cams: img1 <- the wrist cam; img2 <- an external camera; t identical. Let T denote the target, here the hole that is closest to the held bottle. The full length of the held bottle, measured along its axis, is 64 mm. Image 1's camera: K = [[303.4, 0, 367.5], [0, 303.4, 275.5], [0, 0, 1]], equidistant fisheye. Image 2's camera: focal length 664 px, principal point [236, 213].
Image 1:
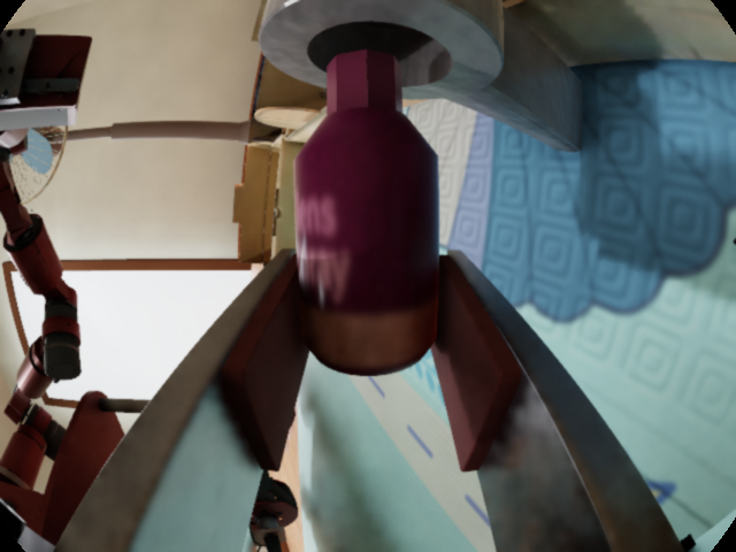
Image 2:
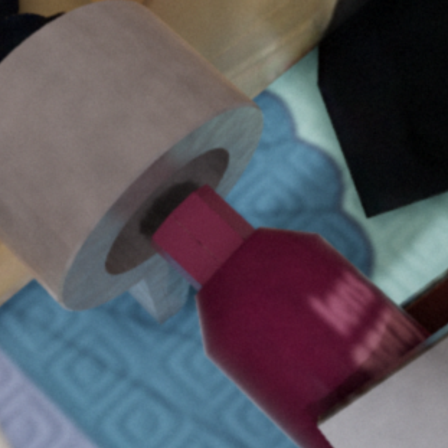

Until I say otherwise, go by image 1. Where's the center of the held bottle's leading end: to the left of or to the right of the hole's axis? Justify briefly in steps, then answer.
Leading end at [364, 65], hole at [379, 60]
Gap along the axis ≈ 2.4 mm
Pushed straight in, it lands at [365, 56]
Its miss has a component of 14.6 px to the left
Scale that way ≈ 4.54 px/mm
Offset = 14.6 / 4.54 = 3.2 mm
So: Left
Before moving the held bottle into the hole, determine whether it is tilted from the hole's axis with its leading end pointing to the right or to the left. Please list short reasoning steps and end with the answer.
Leading end at [364, 65]
50 mm back along its center line: [369, 288]
If it were straight, that would be at [339, 288]
The difference has a component of 30.3 px to the right
At about 4.52 px/mm, that's 30.3 / 4.52 = 6.7 mm
Its rear end leans asin(6.7 / 50) = 8° that way, so its leading end points to the left
So: Left
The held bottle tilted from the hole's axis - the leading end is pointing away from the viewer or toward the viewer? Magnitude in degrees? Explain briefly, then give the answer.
If it were straight, the held bottle would be seen about 64° from end-on
It's seen about 65° from end-on
Its rear end leans 65 - 64 = 1° away from the viewer, so its leading end points toward the viewer
So: Toward, 1 degree
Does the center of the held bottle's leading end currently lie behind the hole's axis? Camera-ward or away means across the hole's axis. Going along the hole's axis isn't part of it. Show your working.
Image 1: leading end at [364, 65], hole at [379, 60]
Image 2: leading end at [178, 214], hole at [169, 212]
Let g be the gap along the axis, d the offset away from image 1's camera, and s the offset to the right in image 1
s ≈ -3.2 mm
In image 1 it looks 1.5 mm out along the axis: 0.89 g + 0.45 d + 0.01 s = 1.5
In image 2 it looks -0.9 mm across the axis (down is positive): 0.99 d - 0.16 s = -0.9
Solving: g = 2.4 mm, d = -1.4 mm
So: No
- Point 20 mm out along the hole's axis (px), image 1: [369, 141]
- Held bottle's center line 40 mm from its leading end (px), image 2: [333, 361]
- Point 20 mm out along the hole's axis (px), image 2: [242, 283]
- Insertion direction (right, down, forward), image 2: [-0.71, -0.67, 0.21]
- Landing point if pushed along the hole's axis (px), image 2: [169, 206]
